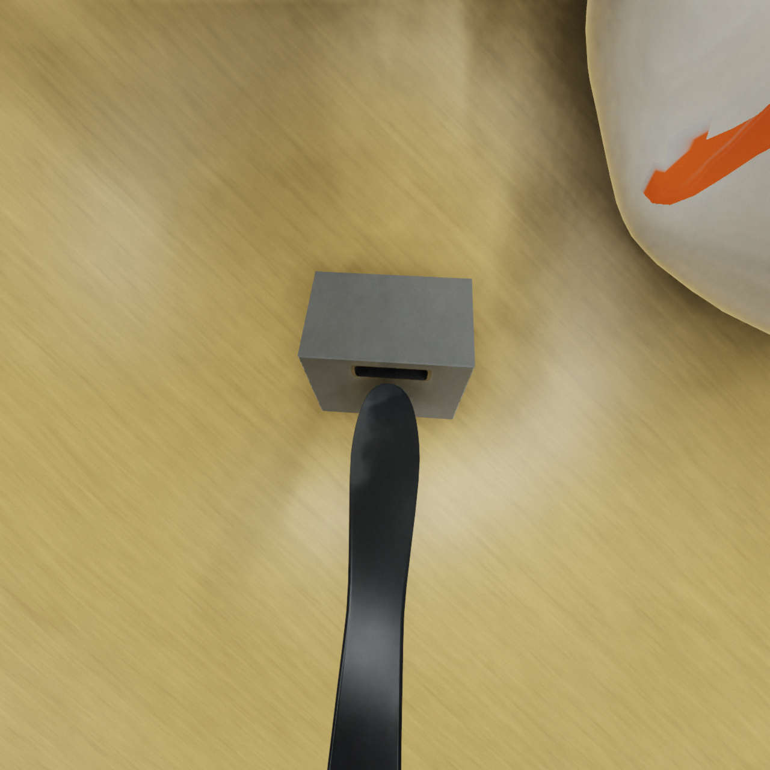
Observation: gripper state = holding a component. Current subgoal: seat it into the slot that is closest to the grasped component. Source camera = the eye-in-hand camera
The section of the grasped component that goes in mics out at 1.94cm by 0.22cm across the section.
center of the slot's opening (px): (391, 373)
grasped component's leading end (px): (389, 384)
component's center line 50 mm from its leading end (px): (378, 549)
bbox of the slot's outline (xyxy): [353, 365, 428, 380]
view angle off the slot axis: 62°
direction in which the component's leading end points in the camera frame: [0.06, -0.84, 0.55]

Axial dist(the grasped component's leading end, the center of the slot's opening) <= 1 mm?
no
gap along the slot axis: 4.5 mm
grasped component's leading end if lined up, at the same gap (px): (390, 385)
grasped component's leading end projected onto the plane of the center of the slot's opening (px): (390, 372)
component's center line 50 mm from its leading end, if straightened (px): (375, 551)

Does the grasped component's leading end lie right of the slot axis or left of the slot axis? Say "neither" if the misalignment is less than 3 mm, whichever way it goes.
neither

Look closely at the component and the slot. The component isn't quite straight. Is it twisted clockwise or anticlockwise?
clockwise

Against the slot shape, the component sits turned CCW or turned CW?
CW

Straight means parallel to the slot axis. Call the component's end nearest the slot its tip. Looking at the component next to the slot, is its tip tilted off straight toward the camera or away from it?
Its tip is tilted off away from the camera.

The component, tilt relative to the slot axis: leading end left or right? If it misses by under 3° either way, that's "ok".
ok
